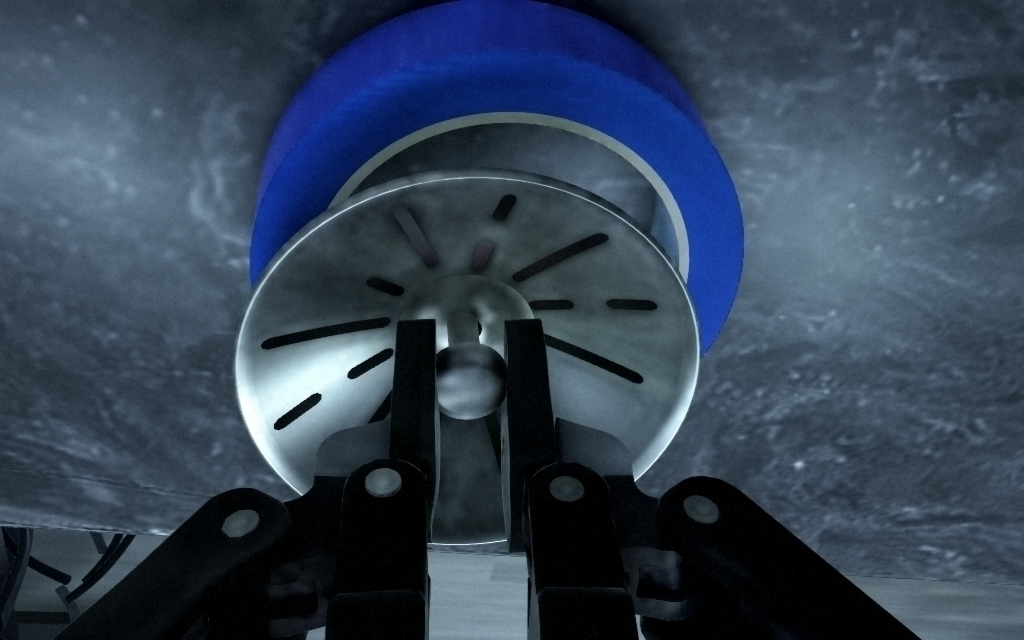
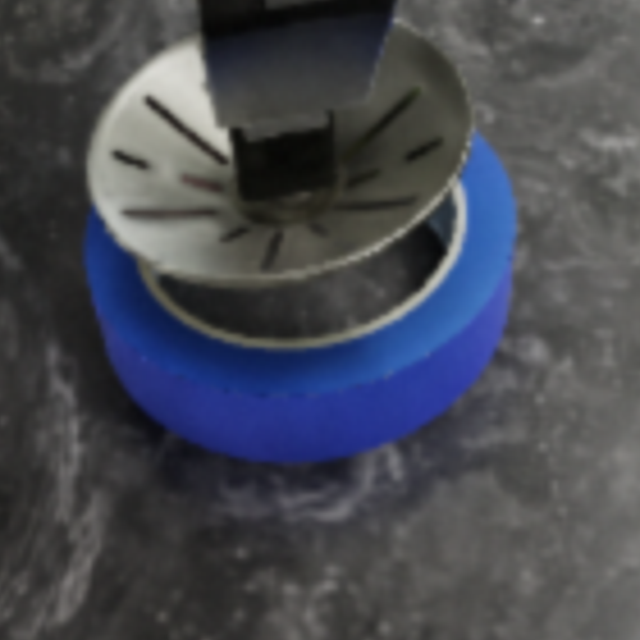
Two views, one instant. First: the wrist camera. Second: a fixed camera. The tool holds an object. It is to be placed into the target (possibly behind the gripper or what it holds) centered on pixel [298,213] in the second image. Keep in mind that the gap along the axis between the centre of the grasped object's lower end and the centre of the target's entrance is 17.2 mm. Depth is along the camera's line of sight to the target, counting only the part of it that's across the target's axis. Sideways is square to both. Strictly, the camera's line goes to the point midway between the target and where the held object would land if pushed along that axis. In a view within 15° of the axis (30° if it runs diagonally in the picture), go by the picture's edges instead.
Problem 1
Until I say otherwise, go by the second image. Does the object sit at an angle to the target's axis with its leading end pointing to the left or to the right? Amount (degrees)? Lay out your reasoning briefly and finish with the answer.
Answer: Leading end at x=288, y=186
10 mm back along its center line: x=282, y=154
If it were straight, that would be at x=285, y=153
The difference has a component of 3.0 px to the left
At about 4.53 px/mm, that's 3.0 / 4.53 = 0.7 mm
Its tail end leans asin(0.7 / 10) = 4° that way, so its leading end points to the right
So: right, 4 deg

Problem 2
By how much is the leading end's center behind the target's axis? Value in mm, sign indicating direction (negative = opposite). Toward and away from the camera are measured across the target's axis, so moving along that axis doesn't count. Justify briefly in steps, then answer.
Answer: The second image: leading end at x=288, y=186, target at x=298, y=213
The first image: leading end at x=467, y=328, target at x=501, y=285
Let g be the gap along the axis, d the offset away from the second image's camera, and s the offset to the right in the second image
s ≈ -1.8 mm
In the second image it looks 6.1 mm out along the axis: 0.71 g + 0.71 d = 6.1
In the first image it looks -7.9 mm across the axis (right is positive): 0.97 d - 0.22 s = -7.9
Solving: g = 17.1 mm, d = -8.6 mm
So: -8.6

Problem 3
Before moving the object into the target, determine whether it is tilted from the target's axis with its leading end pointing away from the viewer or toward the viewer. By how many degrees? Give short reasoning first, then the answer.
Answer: Leading end at x=288, y=186
10 mm back along its center line: x=282, y=154
If it were straight, that would be at x=285, y=153
The difference has a component of 0.4 px toward the viewer
At about 3.16 px/mm, that's 0.4 / 3.16 = 0.1 mm
Its tail end leans asin(0.1 / 10) = 1° that way, so its leading end points away from the viewer
So: away, 1 deg
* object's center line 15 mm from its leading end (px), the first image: x=471, y=374
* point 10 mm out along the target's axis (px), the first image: x=505, y=314
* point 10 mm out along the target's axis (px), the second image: x=295, y=182
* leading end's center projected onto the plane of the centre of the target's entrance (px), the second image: x=293, y=240
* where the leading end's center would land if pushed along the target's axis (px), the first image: x=462, y=276

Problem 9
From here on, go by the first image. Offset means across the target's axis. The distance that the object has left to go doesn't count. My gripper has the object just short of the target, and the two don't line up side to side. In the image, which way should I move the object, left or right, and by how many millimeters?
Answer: Right, 8.0 mm

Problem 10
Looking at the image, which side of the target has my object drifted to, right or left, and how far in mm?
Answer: Left, 8.0 mm
